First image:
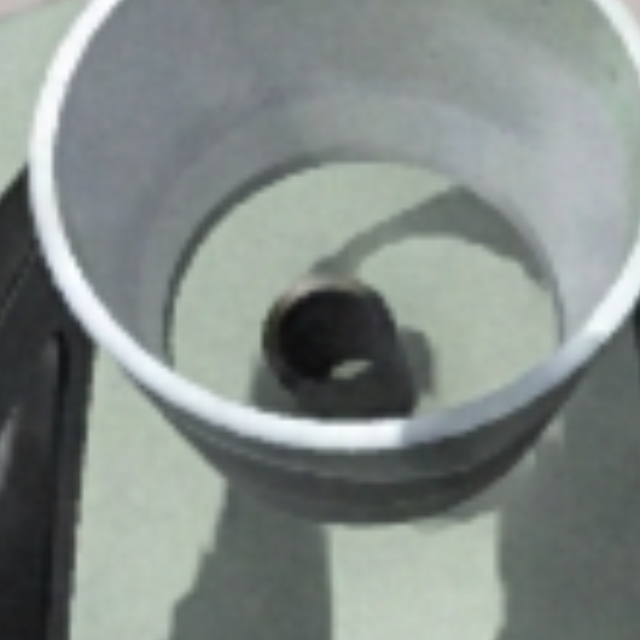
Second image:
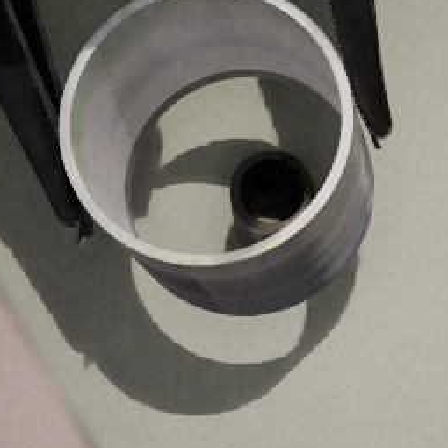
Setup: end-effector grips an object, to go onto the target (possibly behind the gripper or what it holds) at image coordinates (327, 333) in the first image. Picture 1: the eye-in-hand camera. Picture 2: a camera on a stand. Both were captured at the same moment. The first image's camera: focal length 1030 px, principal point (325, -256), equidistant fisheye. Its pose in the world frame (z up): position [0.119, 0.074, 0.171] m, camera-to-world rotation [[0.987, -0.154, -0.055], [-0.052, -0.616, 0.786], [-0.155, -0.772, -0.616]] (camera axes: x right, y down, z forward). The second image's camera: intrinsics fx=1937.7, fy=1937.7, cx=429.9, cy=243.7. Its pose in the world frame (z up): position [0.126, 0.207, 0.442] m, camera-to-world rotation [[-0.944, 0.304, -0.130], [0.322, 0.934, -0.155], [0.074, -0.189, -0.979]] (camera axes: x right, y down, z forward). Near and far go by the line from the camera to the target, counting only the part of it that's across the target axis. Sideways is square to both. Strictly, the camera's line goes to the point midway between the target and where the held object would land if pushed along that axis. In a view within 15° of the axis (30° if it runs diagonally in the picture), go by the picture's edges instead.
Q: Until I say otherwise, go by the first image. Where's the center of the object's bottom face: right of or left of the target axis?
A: right
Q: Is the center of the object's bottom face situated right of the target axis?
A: yes
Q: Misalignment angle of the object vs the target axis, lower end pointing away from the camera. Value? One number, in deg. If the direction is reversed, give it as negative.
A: 4.2
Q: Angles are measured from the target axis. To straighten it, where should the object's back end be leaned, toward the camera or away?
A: It should be leaned away from the camera.
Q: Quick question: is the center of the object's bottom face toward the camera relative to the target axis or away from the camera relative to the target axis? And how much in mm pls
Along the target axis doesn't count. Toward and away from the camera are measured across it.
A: toward, 2.6 mm
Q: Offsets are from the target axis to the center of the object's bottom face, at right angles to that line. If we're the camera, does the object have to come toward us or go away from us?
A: away from us
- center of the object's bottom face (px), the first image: (363, 328)
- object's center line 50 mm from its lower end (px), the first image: (354, 168)
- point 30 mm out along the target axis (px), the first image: (285, 249)
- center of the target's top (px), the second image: (272, 191)
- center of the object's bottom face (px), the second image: (247, 190)
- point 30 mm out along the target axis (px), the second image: (271, 158)
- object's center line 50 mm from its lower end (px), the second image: (212, 131)
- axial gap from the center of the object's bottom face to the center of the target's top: 3.3 mm
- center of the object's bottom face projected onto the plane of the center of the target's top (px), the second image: (247, 194)
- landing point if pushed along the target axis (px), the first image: (366, 336)
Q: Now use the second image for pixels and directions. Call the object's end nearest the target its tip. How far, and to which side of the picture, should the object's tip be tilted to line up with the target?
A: 6.5° to the left
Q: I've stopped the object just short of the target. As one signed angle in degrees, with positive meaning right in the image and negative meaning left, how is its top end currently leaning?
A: -6.5°
